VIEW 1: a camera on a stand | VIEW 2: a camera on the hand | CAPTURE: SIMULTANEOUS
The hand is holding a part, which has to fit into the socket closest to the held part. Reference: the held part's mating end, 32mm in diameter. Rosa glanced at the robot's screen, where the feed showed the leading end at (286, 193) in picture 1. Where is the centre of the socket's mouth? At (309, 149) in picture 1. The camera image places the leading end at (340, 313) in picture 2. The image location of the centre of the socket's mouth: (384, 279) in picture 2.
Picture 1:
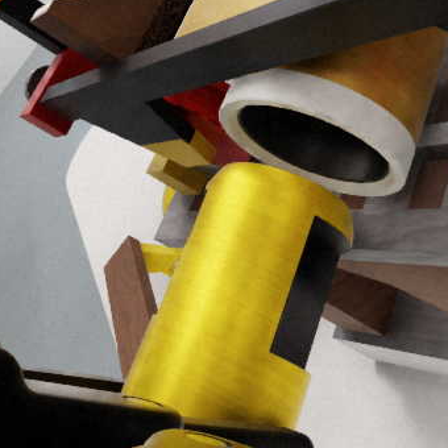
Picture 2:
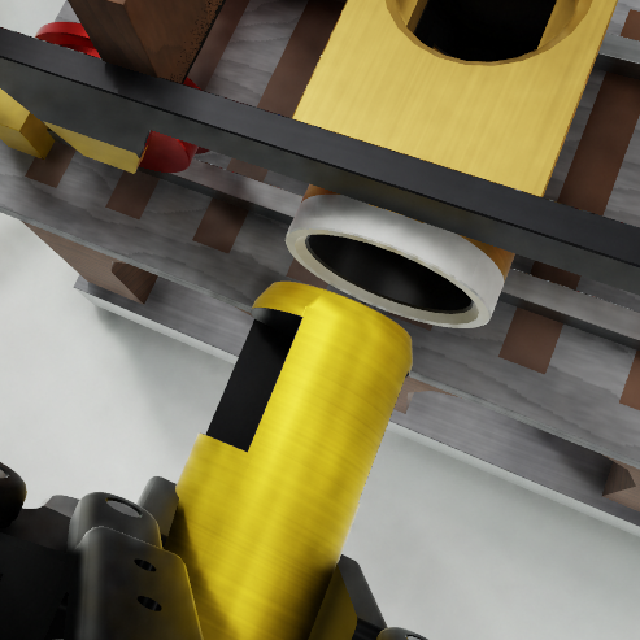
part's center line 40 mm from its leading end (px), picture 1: (214, 393)
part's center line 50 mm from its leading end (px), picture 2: (239, 564)
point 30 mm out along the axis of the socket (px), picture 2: (322, 425)
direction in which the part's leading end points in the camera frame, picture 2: [0.40, -0.89, 0.21]
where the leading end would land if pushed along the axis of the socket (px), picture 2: (357, 272)
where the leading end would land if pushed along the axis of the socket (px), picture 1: (300, 155)
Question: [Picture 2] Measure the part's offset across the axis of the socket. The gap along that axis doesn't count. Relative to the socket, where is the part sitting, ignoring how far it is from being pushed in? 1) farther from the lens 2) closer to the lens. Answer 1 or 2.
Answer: 1
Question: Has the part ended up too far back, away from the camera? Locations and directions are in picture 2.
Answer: Yes
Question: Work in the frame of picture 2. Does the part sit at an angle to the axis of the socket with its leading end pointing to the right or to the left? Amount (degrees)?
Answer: left, 1 degree
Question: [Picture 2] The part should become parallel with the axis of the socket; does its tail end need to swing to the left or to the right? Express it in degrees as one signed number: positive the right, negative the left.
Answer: -1
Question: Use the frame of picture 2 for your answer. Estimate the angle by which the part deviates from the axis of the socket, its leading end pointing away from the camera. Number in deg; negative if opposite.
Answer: 0
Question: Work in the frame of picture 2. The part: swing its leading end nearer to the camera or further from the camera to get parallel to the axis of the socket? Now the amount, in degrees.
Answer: 0 degrees
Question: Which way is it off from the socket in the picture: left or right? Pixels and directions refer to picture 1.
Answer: Left
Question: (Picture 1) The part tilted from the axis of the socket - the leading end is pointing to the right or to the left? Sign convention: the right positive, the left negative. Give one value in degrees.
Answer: -1
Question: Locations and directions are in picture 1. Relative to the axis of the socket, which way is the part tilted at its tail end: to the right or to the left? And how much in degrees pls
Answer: right, 1 degree
